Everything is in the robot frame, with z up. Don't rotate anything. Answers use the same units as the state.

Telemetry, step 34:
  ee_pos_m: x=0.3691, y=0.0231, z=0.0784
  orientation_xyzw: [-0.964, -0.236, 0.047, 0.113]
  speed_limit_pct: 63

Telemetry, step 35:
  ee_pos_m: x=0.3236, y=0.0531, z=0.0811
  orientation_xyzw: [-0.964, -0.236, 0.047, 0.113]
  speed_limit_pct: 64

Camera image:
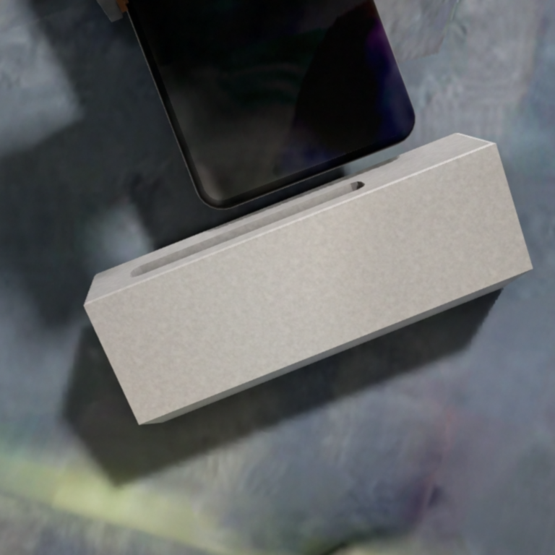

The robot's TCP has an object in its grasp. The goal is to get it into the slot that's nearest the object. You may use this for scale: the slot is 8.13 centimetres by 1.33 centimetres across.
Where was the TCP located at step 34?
x=0.3691, y=0.0231, z=0.0784
